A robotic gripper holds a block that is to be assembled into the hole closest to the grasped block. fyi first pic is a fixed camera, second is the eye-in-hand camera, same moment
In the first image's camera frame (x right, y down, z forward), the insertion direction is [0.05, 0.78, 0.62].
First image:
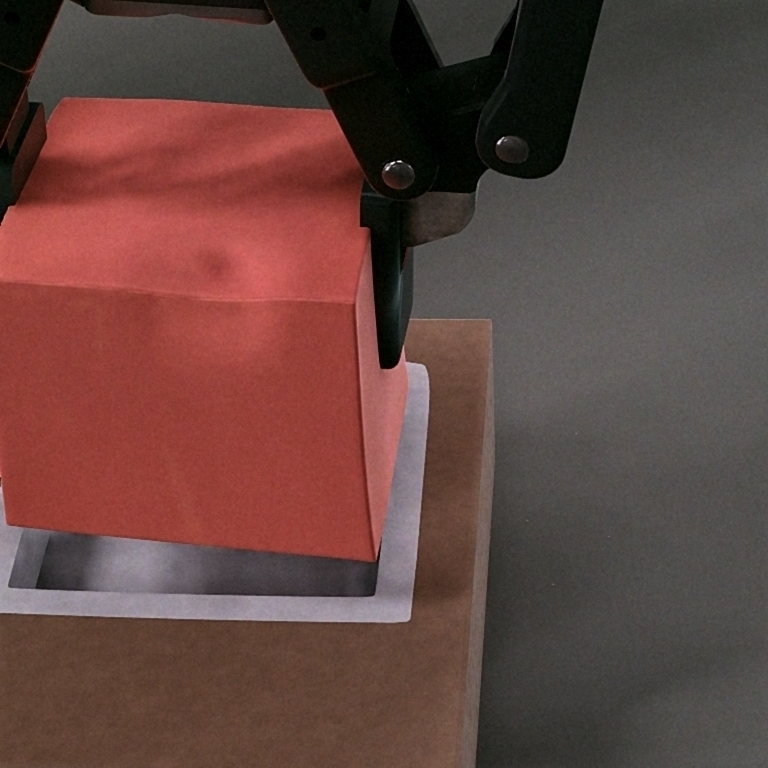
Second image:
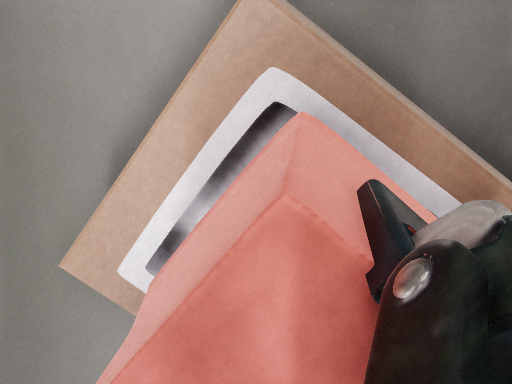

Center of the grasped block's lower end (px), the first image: (220, 444)
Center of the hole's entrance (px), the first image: (212, 479)
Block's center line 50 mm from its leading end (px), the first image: (212, 211)
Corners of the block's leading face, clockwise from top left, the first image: (81, 337), (415, 365), (376, 566), (3, 533)
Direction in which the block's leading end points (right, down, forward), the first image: [-0.01, 0.81, 0.58]
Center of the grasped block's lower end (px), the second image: (307, 272)
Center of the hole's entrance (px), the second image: (291, 251)
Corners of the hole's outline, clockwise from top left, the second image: (274, 91), (457, 232), (303, 378), (139, 268)
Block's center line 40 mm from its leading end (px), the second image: (304, 368)
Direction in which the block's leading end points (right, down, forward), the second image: [0.11, -0.29, 0.95]
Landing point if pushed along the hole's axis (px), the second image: (308, 251)
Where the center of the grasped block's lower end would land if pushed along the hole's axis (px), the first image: (225, 492)

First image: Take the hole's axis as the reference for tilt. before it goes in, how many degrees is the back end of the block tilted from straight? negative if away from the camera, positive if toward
-2.7°

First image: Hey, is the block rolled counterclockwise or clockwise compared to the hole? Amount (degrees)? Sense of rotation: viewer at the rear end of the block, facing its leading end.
Clockwise, 2.5 degrees

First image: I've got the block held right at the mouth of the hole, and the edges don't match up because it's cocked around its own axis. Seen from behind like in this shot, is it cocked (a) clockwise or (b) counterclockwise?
a

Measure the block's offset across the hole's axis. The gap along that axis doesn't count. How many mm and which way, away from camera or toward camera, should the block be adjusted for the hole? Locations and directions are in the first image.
4.2 mm away from the camera.

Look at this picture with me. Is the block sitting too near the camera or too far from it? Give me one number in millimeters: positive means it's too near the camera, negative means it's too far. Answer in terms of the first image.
+4.2 mm

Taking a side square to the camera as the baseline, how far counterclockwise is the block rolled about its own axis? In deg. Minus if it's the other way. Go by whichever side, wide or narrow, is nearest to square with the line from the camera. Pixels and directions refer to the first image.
-11.3

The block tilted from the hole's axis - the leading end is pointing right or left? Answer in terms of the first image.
Left

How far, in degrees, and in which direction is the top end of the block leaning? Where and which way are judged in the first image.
3.8° to the right
